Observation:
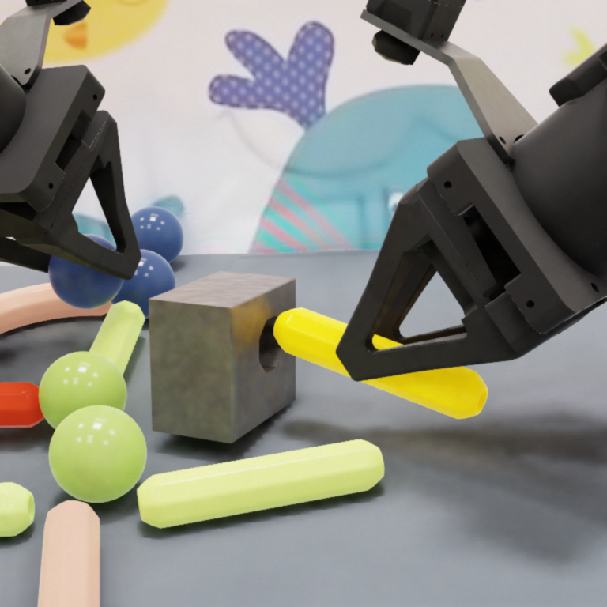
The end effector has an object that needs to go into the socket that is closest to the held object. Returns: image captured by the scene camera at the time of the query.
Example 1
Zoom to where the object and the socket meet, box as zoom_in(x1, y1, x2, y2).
zoom_in(200, 240, 400, 440)
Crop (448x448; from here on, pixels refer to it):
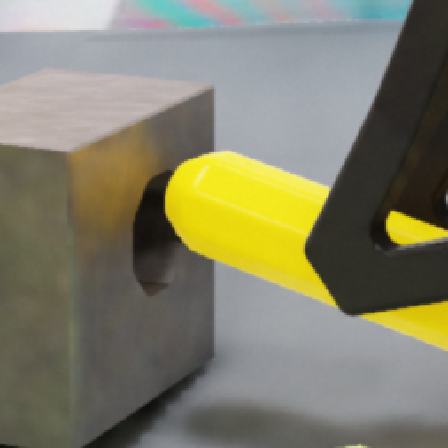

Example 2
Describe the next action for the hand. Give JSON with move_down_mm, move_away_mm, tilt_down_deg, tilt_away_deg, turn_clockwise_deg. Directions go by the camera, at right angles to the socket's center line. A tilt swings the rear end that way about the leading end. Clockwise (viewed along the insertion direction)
{"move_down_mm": 8.2, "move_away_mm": 2.4, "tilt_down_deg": -13, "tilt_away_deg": 3, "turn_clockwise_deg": 0}

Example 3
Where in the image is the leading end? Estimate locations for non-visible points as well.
(180, 189)

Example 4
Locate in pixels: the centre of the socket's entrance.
(159, 233)

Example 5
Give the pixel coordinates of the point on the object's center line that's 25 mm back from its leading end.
(299, 234)

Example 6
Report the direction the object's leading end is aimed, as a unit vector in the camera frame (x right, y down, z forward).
[-0.84, -0.31, 0.44]

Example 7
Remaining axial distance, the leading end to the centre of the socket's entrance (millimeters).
4.2 mm

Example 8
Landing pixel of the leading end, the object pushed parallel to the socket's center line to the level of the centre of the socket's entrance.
(159, 187)
